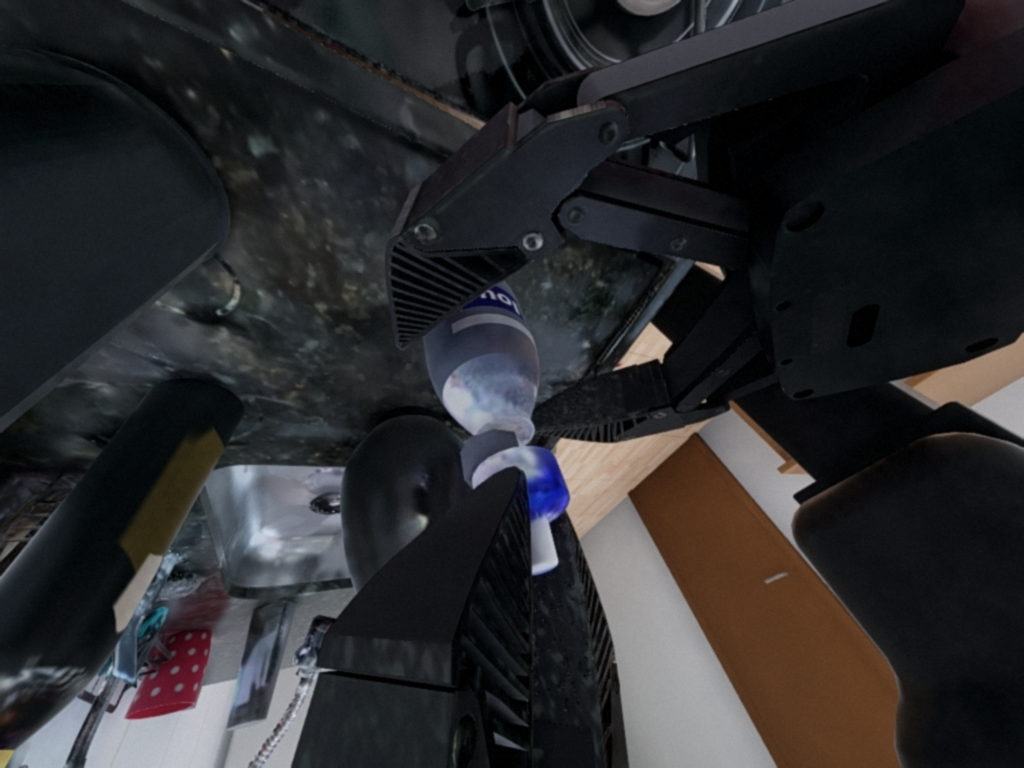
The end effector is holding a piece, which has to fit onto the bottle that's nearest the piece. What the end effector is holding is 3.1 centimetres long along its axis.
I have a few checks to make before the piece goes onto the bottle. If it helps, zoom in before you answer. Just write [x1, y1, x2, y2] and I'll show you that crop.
[380, 370, 590, 580]
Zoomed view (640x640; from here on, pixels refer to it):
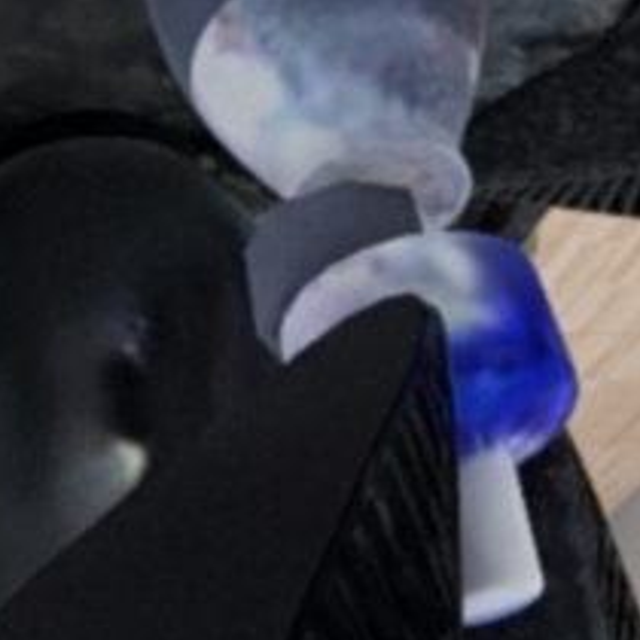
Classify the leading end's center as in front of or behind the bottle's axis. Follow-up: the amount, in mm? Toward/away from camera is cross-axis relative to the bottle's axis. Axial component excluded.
7.4 mm in front
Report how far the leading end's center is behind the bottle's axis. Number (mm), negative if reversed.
-7.4
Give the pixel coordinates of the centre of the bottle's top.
x=358, y=317
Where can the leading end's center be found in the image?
x=410, y=310
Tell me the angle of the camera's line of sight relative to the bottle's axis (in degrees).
60
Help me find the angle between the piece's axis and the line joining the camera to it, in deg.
60
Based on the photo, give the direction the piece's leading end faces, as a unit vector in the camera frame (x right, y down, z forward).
[-0.23, -0.66, 0.71]
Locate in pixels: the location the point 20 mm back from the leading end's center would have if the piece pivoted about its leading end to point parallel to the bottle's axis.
x=460, y=485
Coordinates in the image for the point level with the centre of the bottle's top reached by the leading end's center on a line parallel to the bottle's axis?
x=399, y=271
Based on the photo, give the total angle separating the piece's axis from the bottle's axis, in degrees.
1
